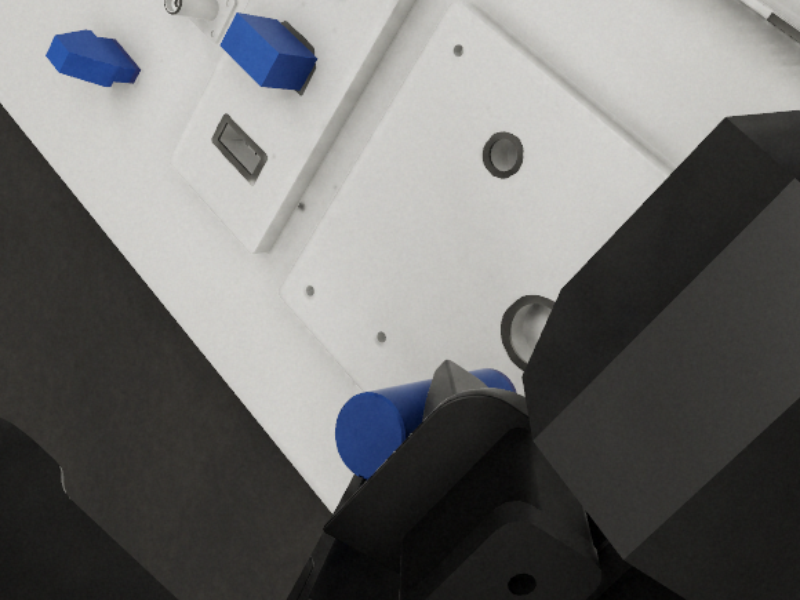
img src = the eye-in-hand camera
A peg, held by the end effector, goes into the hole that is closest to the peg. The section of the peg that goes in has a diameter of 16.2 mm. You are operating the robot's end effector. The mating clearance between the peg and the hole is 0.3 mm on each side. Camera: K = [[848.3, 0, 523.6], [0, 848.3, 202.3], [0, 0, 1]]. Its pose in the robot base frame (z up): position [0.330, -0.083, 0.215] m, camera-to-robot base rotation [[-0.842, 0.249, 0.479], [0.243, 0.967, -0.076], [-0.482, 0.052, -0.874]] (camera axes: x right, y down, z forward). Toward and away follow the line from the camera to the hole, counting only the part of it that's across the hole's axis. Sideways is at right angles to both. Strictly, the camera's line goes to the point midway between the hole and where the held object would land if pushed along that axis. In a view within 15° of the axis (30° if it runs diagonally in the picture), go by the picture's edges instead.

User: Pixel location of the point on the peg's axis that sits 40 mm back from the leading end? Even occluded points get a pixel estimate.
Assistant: [395, 428]
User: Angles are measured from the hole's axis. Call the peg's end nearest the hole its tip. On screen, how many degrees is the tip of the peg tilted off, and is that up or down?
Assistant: 5°, down
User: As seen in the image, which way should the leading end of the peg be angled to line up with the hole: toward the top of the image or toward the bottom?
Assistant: top
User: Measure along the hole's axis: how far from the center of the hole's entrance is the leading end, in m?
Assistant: 0.0263 m
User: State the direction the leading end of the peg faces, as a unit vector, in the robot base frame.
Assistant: [0.09, 0.11, -0.99]
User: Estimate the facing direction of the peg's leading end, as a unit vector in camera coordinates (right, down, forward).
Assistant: [0.43, 0.08, 0.90]
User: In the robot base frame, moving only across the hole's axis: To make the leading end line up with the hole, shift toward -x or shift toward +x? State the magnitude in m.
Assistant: -x, 0.0021 m
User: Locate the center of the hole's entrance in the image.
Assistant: [536, 335]
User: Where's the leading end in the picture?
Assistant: [489, 401]
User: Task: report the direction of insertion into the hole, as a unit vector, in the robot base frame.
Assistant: [0.00, 0.00, -1.00]
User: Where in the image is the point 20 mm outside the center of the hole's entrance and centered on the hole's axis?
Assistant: [498, 350]
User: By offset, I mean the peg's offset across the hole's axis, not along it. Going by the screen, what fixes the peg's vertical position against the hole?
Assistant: Bring it higher
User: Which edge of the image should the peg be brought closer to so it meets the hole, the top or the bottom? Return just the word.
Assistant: top
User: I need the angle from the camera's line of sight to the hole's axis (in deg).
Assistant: 30°
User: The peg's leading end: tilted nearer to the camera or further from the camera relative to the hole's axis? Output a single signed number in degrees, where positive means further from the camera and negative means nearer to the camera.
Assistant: 7
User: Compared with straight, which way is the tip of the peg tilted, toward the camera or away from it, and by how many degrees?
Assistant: Away from the camera, 7°
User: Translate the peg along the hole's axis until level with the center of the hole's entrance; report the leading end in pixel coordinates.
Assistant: [540, 376]
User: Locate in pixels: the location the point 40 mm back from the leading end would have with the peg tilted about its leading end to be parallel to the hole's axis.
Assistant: [385, 453]
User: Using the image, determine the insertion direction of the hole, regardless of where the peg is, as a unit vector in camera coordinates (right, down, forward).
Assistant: [0.48, -0.05, 0.87]
